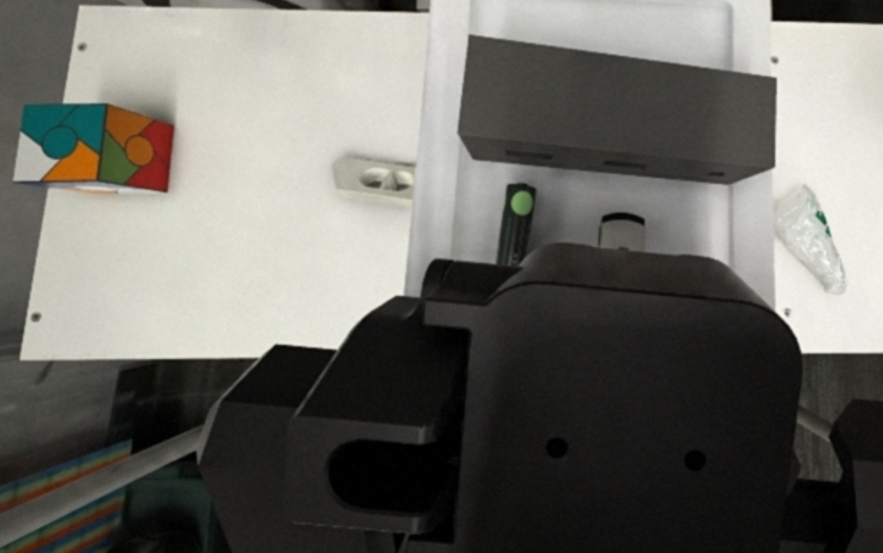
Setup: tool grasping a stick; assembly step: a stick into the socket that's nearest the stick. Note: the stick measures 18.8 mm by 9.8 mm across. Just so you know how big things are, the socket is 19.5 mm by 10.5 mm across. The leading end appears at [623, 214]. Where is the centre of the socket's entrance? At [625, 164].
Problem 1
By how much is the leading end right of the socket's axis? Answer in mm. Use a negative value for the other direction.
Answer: +0.1
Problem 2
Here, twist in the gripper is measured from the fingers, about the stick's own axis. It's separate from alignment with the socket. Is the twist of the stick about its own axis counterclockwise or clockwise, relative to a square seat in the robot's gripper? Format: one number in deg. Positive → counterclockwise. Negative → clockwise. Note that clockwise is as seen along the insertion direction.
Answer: -6
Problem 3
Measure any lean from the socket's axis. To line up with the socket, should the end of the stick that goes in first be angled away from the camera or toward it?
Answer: toward
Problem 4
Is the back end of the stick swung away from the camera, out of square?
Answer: No
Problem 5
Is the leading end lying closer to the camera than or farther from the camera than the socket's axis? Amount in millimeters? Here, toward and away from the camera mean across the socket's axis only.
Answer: Can't tell exactly from this view: probably between 13.0 mm closer and 0.0 mm. A closer look or another angle would help.
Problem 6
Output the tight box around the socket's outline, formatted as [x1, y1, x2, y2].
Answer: [602, 160, 650, 169]
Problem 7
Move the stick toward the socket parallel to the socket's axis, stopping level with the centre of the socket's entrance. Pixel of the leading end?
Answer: [626, 164]
